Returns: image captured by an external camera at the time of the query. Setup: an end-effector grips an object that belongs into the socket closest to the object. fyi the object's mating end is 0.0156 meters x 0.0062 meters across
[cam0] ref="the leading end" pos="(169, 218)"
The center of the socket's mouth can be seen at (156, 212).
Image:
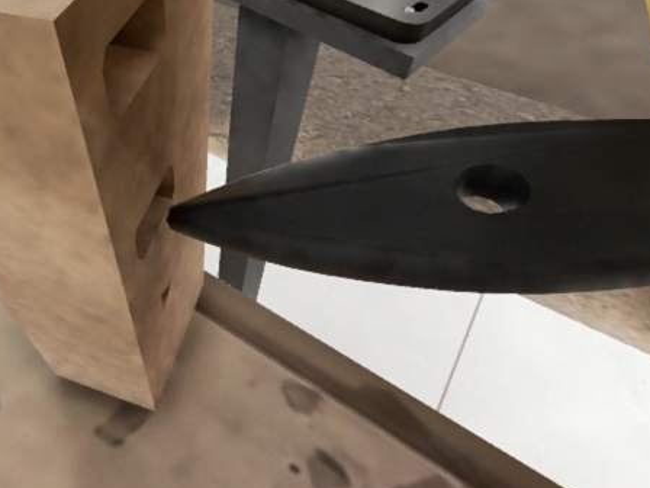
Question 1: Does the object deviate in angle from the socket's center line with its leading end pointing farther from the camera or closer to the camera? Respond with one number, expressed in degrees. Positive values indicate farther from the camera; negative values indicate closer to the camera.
3
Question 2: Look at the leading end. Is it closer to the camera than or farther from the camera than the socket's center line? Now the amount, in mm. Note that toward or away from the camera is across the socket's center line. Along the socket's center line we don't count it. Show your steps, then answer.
Leading end at (169, 218), socket at (156, 212)
Gap along the axis ≈ 1.5 mm
Pushed straight in, it lands at (162, 216)
Its miss has a component of 6.8 px farther from the camera
Scale that way ≈ 1.47 px/mm
Offset = 6.8 / 1.47 = 4.6 mm
Final answer: 4.6 mm farther
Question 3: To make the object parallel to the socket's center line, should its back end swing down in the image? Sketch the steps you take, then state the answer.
Leading end at (169, 218)
50 mm back along its center line: (465, 205)
If it were straight, that would be at (447, 290)
The difference has a component of 86.3 px up in the image
At about 6.15 px/mm, that's 86.3 / 6.15 = 14.0 mm
Its back end leans asin(14.0 / 50) = 16° that way, so its leading end points down in the image
Final answer: Yes
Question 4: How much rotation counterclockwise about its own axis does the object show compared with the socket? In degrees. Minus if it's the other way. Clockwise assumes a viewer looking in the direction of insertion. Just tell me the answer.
4
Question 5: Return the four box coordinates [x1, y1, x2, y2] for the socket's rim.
[133, 159, 174, 267]
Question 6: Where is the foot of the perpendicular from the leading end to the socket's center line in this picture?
(163, 214)
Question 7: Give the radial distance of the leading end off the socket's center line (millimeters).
4.7
